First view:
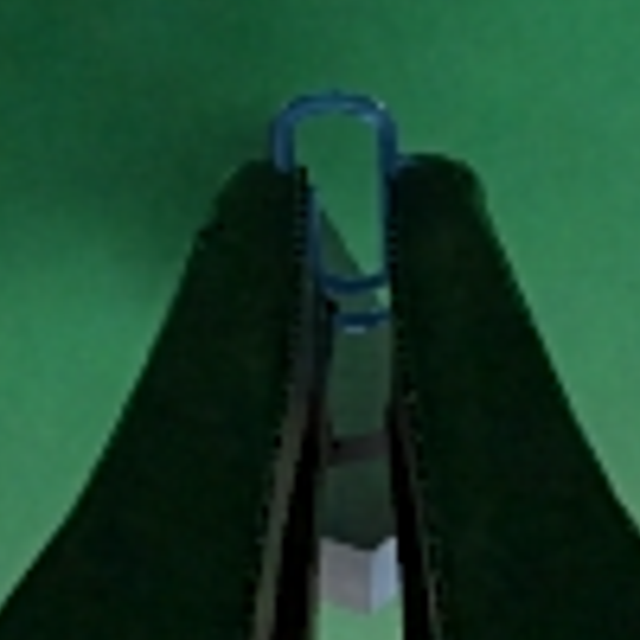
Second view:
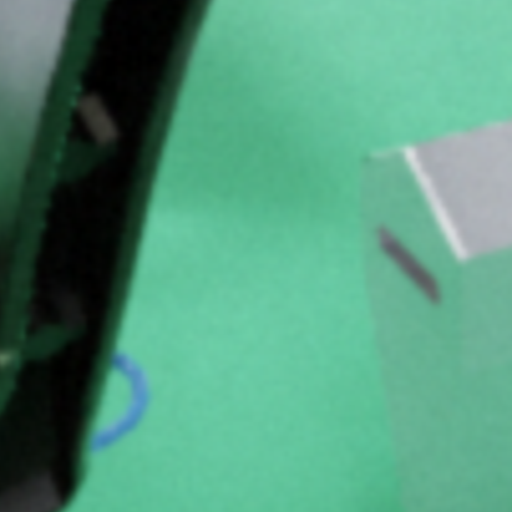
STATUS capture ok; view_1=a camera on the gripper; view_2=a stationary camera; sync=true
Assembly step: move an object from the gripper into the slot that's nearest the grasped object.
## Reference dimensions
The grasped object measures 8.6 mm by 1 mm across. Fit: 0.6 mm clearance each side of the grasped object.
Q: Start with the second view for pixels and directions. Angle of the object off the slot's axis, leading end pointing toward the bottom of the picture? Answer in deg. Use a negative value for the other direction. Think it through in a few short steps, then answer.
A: Leading end at (146, 374)
10 mm back along its center line: (7, 433)
If it were straight, that would be at (3, 416)
The difference has a component of 17.0 px toward the bottom of the picture
At about 15.19 px/mm, that's 17.0 / 15.19 = 1.1 mm
Its back end leans asin(1.1 / 10) = 6° that way, so its leading end points toward the top of the picture
=> -6
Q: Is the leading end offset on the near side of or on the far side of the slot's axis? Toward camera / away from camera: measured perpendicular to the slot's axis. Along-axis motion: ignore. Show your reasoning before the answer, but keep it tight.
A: The second view: leading end at (146, 374), slot at (407, 263)
The first view: leading end at (354, 325), slot at (347, 450)
Let g be the gap along the axis, d the offset away from the second view's camera, and s the offset downward in the second view
s ≈ 2.3 mm
In the second view it looks 19.3 mm out along the axis: 0.93 g + 0.37 d = 19.3
In the first view it looks 0.6 mm across the axis (right is positive): 0.67 d - 0.74 s = 0.6
Solving: g = 19.4 mm, d = 3.4 mm
=> far side
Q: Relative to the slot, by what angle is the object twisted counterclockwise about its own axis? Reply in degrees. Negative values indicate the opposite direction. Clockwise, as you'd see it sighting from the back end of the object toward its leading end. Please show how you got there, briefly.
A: Across its leading end, its midline runs from (131, 343) to (162, 405)
Matched to the slot, that would run from (133, 350) to (160, 398)
So it's rolled about 12° clockwise
=> -12
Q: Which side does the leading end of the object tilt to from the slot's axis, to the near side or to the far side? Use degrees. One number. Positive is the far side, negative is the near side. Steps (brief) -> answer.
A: If it were straight, the object would be seen about 79° from end-on
It's seen about 84° from end-on
Its back end leans 84 - 79 = 5° to the far side, so its leading end points to the near side
=> -5
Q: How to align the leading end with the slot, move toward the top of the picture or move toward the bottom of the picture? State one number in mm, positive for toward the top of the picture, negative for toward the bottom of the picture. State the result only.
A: +2.3
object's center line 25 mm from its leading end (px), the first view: (345, 127)
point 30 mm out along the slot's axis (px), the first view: (346, 328)
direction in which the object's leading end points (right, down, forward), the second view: [0.90, -0.34, 0.27]
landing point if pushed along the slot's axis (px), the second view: (400, 298)
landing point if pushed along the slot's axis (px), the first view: (354, 404)
